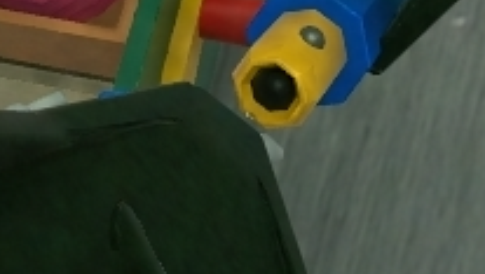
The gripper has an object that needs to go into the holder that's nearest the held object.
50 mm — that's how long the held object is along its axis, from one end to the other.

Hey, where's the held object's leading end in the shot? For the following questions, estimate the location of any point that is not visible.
(278, 154)
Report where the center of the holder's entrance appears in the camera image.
(270, 92)
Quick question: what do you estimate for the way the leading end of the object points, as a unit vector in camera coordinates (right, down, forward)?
[0.57, 0.23, 0.79]
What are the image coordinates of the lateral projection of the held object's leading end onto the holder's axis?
(258, 108)
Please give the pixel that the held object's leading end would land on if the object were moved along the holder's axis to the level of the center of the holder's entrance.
(290, 136)
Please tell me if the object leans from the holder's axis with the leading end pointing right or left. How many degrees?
Can't tell exactly from this view: probably between 1° right and 36° right. A closer look or another angle would help.
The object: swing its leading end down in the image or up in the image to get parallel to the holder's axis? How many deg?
Hard to tell from this view: somewhere between 40° up and 6° up. A closer look or another angle would help.
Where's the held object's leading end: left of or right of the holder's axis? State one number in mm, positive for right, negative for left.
2.7
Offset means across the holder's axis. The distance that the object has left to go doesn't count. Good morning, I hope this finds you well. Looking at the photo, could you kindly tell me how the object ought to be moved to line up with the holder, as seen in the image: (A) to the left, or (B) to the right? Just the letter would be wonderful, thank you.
A
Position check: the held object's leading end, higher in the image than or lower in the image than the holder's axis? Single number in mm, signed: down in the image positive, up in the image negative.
5.7
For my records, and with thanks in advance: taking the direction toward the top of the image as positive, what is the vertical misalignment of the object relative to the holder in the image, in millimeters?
-5.7 mm
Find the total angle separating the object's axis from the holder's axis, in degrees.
31°
